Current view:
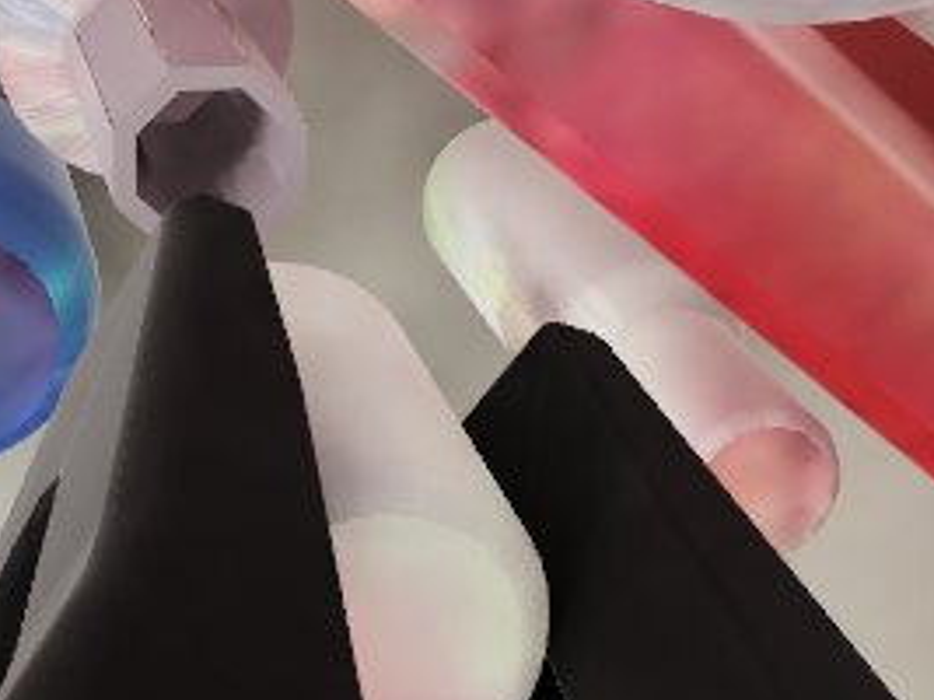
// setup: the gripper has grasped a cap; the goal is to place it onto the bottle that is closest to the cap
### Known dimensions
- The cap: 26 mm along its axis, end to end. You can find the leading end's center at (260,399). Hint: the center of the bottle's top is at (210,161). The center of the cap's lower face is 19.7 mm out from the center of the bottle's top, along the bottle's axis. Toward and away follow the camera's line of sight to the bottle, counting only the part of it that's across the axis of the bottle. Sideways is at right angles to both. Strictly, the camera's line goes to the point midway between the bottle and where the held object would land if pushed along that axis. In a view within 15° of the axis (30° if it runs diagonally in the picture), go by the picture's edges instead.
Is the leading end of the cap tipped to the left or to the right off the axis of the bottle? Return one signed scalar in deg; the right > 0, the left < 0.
0
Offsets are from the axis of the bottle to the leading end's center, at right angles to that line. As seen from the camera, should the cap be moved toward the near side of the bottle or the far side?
near
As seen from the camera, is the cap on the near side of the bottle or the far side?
far
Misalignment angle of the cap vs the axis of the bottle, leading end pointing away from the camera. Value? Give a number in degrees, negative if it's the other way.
0
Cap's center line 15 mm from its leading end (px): (316,532)
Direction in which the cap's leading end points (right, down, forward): [-0.18, -0.39, 0.90]
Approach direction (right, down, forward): [-0.19, -0.39, 0.90]
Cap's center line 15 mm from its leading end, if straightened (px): (319,533)
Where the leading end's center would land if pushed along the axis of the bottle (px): (202,265)
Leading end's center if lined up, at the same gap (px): (271,281)
